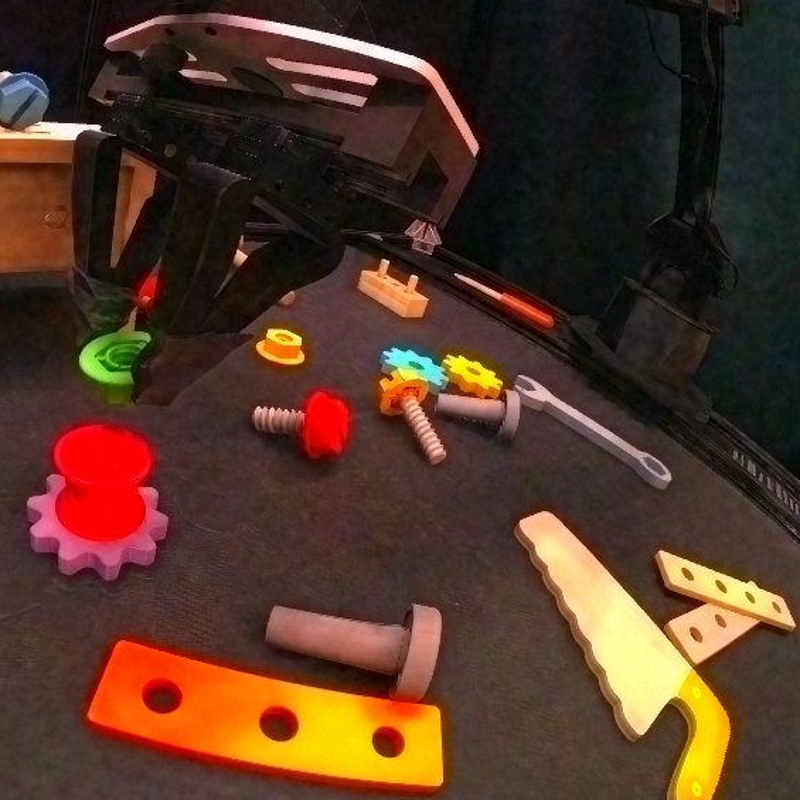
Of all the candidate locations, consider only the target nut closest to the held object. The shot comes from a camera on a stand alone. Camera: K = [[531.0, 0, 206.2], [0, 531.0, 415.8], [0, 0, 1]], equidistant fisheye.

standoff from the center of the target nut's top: 17 mm
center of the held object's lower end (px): (128, 383)
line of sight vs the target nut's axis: 51 deg
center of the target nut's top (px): (103, 453)
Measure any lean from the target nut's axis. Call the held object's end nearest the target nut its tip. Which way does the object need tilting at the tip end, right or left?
Left
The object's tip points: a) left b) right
b
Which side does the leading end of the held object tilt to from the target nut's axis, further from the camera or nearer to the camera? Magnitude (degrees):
5 deg further
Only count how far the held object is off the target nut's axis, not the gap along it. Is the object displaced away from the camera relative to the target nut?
Yes
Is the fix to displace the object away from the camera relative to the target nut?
No
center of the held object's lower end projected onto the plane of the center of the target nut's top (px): (124, 421)
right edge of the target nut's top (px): (152, 457)
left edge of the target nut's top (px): (54, 448)
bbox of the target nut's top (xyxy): [54, 424, 152, 486]
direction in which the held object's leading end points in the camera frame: [-0.05, 0.78, 0.63]
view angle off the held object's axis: 55 deg
